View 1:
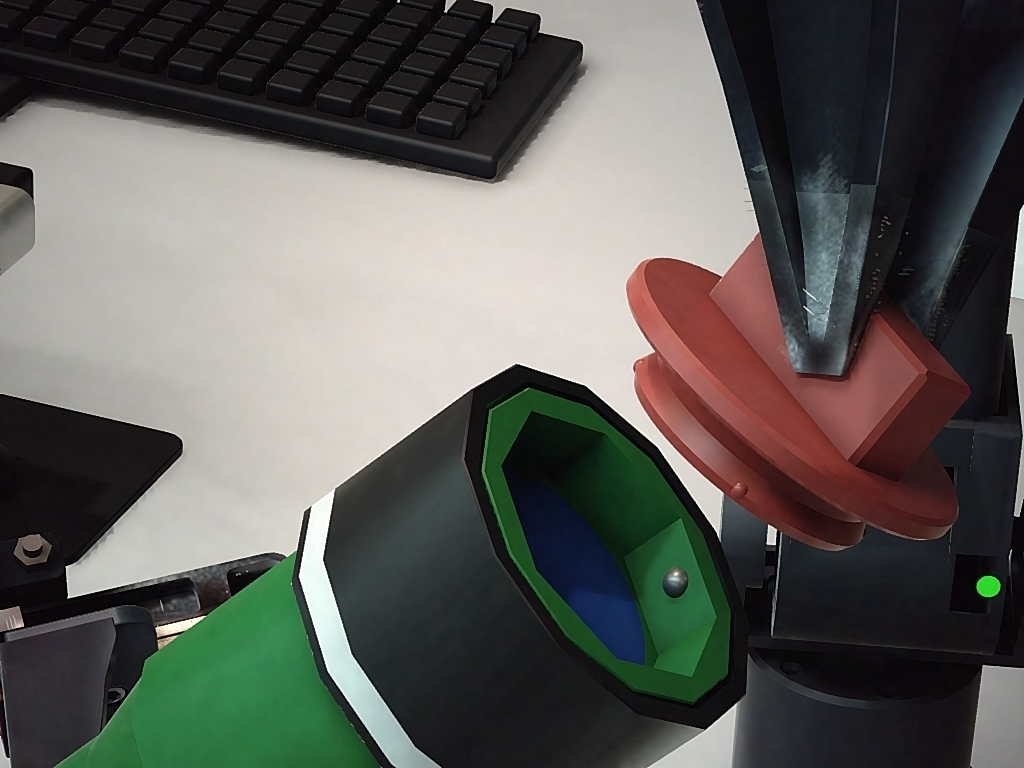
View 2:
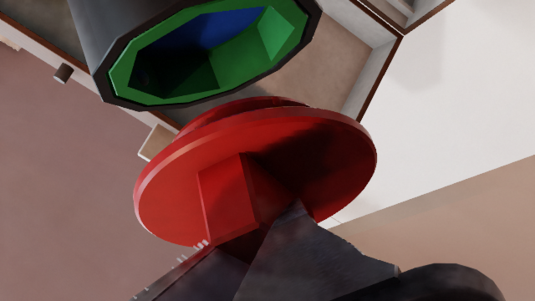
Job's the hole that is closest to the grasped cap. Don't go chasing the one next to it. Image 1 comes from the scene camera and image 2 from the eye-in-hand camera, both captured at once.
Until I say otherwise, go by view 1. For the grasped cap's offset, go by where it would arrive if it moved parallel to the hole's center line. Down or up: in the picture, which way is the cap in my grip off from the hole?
down
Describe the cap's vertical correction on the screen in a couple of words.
Move it up
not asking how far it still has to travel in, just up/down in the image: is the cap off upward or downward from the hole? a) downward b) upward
a
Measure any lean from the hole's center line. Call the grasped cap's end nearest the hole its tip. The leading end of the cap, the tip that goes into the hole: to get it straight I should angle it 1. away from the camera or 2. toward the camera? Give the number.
1
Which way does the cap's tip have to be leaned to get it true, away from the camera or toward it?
Away
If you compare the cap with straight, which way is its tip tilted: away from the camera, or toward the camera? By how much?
Toward the camera, 10 degrees
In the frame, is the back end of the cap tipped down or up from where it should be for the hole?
up
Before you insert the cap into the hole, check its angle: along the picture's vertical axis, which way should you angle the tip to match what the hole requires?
Up
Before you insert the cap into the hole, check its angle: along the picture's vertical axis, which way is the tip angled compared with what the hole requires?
Down
